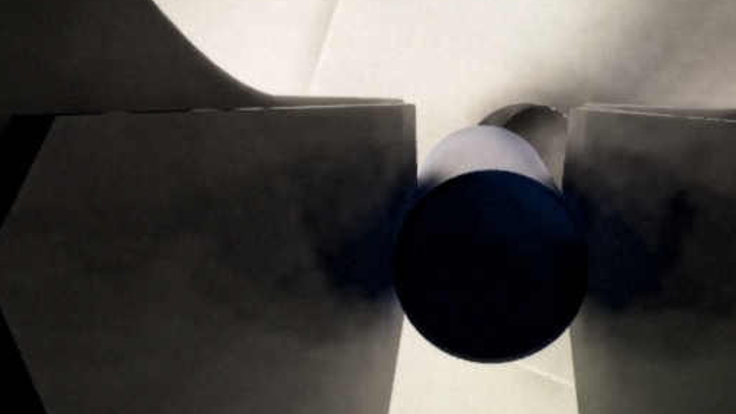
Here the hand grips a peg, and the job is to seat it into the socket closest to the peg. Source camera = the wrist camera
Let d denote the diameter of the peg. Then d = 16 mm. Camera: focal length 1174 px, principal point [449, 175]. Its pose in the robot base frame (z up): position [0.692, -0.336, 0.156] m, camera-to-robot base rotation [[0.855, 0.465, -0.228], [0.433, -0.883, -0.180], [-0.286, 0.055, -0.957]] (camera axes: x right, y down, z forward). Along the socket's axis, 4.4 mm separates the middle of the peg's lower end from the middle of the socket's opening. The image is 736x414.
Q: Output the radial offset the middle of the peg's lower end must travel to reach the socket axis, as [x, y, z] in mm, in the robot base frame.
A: [2.9, 3.9, 0.0]
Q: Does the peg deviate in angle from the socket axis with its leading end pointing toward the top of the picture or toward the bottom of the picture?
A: up
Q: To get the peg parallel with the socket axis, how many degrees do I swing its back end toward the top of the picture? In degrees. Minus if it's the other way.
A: 3
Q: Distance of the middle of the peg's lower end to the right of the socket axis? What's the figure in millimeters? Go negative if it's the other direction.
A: -4
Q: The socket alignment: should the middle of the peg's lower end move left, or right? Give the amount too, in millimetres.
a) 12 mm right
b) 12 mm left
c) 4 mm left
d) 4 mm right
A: d
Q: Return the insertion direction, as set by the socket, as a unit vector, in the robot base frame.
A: [0.00, 0.00, -1.00]
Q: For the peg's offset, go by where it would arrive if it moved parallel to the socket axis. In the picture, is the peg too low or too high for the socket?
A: It's too low in the picture.
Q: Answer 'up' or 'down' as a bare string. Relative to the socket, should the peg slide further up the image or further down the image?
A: up
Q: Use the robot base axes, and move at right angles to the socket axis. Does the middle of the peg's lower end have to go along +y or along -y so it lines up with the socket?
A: +y
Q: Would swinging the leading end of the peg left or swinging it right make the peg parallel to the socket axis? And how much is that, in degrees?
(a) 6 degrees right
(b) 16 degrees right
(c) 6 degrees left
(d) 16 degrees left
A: b
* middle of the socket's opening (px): [525, 171]
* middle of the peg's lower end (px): [482, 190]
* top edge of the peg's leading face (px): [483, 124]
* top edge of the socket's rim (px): [526, 103]
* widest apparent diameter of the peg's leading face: 131 px
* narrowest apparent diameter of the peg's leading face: 129 px
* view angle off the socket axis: 13 degrees
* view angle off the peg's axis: 7 degrees
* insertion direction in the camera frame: [0.29, -0.06, 0.96]
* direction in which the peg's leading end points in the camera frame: [0.02, -0.12, 0.99]
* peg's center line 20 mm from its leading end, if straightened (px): [434, 203]
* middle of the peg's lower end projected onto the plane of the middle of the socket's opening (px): [492, 188]
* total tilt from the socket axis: 16 degrees
